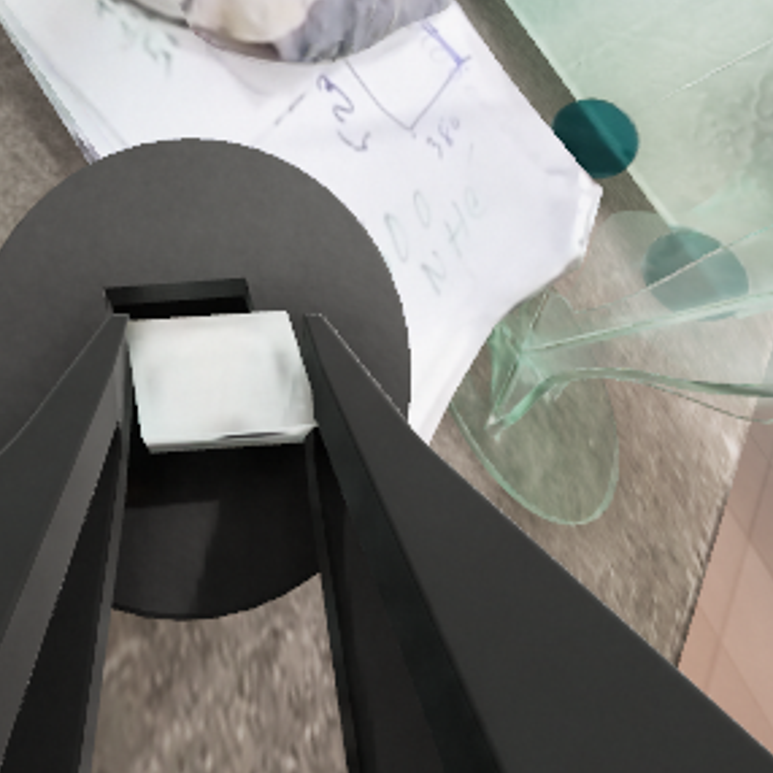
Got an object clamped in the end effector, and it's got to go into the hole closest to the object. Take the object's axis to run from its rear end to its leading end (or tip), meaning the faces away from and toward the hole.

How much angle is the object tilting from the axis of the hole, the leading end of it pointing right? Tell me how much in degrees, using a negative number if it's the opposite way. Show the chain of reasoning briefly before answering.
Leading end at (218, 394)
10 mm back along its center line: (219, 381)
If it were straight, that would be at (217, 382)
The difference has a component of 1.6 px right
At about 6.58 px/mm, that's 1.6 / 6.58 = 0.2 mm
Its rear end leans asin(0.2 / 10) = 1° that way, so its leading end points left
So: -1
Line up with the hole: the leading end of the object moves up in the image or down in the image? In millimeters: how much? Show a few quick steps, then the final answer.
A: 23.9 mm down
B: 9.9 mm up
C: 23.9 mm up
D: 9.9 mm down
Leading end at (218, 394), hole at (185, 331)
Gap along the axis ≈ 0.8 mm
Pushed straight in, it lands at (218, 394)
Its miss has a component of 63.2 px down in the image
Scale that way ≈ 6.37 px/mm
Offset = 63.2 / 6.37 = 9.9 mm
So: B
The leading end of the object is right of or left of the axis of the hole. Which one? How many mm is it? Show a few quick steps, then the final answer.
Leading end at (218, 394), hole at (185, 331)
Gap along the axis ≈ 0.8 mm
Pushed straight in, it lands at (218, 394)
Its miss has a component of 33.0 px right
Scale that way ≈ 5.9 px/mm
Offset = 33.0 / 5.9 = 5.6 mm
So: 5.6 mm right
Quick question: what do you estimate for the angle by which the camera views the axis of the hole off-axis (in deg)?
14
